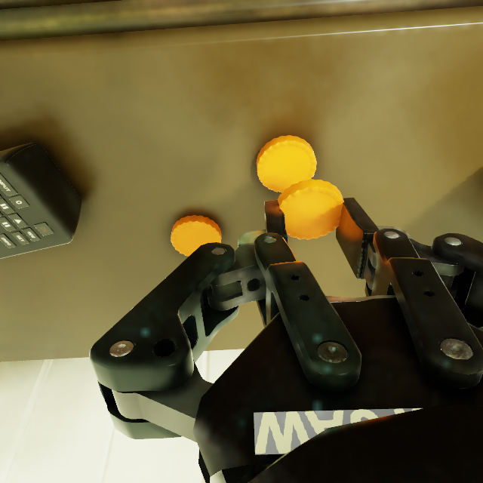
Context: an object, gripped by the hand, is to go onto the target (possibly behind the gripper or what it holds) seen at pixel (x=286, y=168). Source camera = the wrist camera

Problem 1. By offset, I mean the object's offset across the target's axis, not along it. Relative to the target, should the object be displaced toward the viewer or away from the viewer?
Toward the viewer
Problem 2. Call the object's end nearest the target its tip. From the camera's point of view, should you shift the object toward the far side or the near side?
The near side
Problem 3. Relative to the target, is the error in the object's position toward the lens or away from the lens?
Away from the lens
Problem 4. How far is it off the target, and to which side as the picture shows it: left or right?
6.0 mm to the right
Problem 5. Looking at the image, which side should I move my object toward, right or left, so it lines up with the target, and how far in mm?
Left, 6.0 mm
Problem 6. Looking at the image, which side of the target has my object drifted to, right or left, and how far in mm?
Right, 6.0 mm
